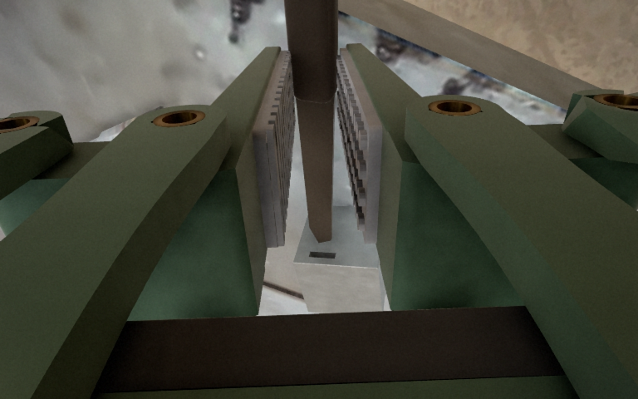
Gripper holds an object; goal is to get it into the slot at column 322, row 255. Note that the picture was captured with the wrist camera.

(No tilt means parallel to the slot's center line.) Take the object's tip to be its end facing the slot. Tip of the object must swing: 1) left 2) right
2
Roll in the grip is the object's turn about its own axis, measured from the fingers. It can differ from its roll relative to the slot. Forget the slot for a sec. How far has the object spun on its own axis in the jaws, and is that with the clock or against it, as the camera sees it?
18.5 degrees with the clock
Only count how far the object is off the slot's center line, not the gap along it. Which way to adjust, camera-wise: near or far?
Near.
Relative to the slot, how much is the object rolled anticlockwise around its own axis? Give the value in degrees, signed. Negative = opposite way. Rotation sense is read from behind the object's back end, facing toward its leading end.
-5.6
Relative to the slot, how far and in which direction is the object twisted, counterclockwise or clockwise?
It's twisted 5.6° clockwise.
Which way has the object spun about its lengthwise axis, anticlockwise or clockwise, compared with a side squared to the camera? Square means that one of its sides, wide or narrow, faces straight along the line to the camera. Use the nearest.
clockwise
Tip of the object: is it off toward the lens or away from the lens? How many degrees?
Away from the lens, 5.4°
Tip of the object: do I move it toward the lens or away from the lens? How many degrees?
Toward the lens, 5.4°
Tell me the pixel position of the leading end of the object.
[320, 242]
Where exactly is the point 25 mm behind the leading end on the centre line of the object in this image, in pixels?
[319, 205]
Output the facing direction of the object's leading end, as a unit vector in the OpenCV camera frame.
[0.03, 0.69, 0.72]
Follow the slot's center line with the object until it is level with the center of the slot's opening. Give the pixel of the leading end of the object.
[321, 246]
